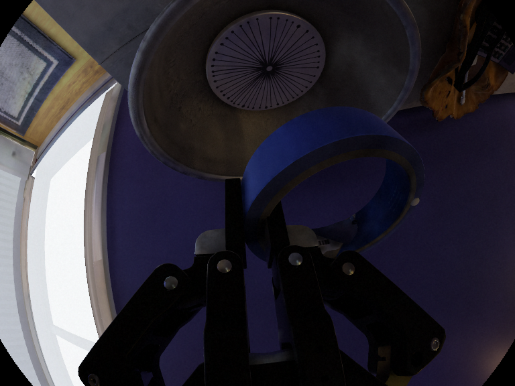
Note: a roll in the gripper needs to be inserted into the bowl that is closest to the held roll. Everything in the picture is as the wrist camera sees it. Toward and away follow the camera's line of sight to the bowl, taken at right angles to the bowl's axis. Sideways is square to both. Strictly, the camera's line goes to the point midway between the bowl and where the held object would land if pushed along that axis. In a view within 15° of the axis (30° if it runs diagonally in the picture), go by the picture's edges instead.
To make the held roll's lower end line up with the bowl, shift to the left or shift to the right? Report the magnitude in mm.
Left, 1.9 mm

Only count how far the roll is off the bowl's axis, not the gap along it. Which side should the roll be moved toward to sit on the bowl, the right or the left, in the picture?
left

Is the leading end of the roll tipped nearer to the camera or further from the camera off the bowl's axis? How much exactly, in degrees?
Further, 27°

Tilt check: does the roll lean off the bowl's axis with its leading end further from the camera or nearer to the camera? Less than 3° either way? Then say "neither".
Further

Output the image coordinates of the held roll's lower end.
[327, 188]

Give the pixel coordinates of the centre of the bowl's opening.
[295, 116]

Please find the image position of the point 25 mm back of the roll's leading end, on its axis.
[343, 224]

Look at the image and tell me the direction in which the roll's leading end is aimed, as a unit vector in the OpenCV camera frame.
[-0.09, -0.70, 0.71]

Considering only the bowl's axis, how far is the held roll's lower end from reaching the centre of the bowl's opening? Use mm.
52.2 mm

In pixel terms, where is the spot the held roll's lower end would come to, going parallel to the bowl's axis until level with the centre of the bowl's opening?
[297, 115]

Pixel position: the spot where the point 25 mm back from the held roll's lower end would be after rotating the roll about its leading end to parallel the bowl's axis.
[341, 232]

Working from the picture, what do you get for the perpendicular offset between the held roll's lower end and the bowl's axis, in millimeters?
1.9 mm
